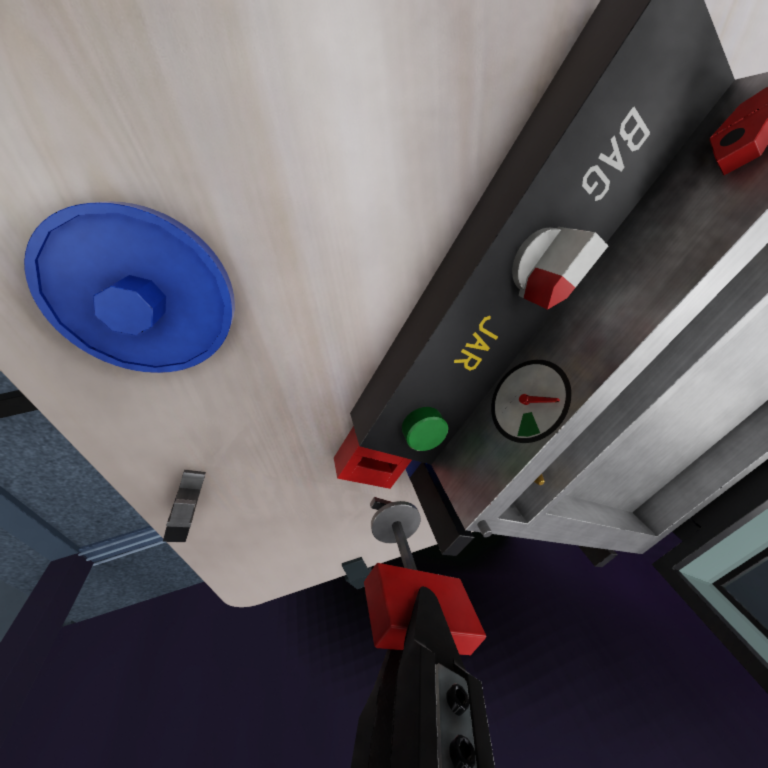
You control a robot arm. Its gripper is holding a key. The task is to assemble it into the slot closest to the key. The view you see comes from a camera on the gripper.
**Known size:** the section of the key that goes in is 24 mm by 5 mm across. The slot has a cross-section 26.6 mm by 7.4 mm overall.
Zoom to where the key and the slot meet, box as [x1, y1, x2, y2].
[240, 430, 490, 680]
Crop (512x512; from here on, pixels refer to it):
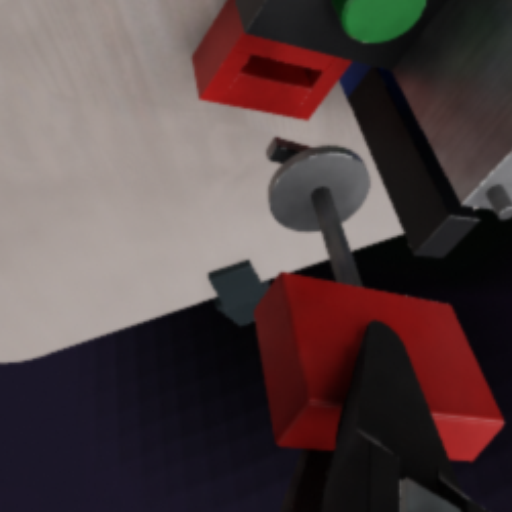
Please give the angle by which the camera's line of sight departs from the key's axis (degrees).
46 degrees
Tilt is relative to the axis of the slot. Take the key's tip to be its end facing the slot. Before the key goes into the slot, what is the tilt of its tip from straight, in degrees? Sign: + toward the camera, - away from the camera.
-10°
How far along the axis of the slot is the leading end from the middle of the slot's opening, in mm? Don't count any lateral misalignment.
34 mm
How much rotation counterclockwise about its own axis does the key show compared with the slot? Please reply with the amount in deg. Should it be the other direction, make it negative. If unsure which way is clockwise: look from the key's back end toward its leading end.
-1
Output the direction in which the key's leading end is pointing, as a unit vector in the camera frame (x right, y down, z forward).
[-0.22, -0.38, 0.90]
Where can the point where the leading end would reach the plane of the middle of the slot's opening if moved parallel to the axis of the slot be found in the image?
(277, 60)
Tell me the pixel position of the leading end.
(306, 150)
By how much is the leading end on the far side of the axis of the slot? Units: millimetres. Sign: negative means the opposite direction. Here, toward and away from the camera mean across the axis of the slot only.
-6
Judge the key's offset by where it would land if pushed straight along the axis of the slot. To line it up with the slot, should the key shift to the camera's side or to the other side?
the other side
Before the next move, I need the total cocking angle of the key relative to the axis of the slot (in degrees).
10 degrees
